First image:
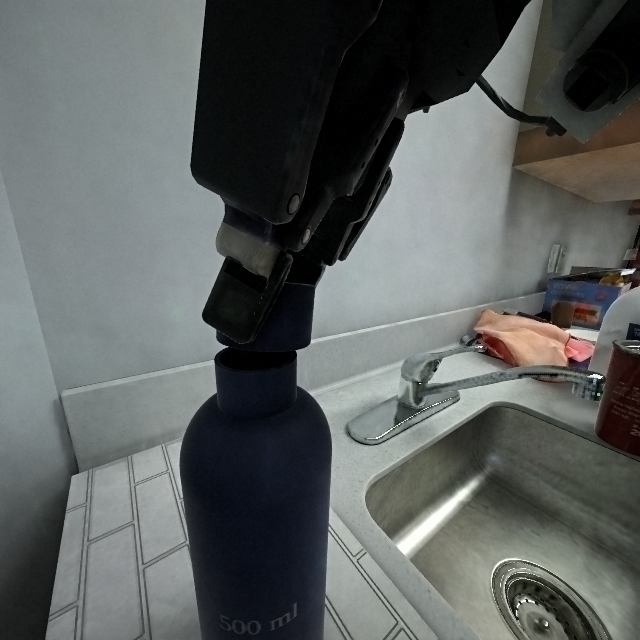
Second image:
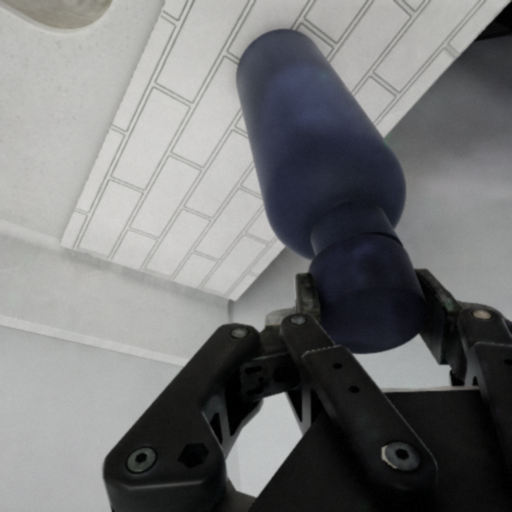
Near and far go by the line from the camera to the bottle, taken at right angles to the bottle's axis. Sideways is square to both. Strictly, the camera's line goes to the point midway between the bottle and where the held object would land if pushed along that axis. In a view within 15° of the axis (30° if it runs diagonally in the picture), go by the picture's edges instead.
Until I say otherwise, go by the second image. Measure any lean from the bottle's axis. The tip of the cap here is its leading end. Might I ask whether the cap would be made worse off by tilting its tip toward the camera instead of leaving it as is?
No
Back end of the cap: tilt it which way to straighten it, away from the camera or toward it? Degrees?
Away from the camera, 4°
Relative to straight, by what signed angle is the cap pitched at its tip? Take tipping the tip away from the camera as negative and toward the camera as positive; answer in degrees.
-4°
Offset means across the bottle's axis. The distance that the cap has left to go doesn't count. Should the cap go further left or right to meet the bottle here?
right
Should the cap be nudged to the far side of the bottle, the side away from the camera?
Yes
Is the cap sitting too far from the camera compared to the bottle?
No
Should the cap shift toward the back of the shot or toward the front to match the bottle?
Toward the back
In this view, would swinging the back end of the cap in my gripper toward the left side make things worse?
Yes
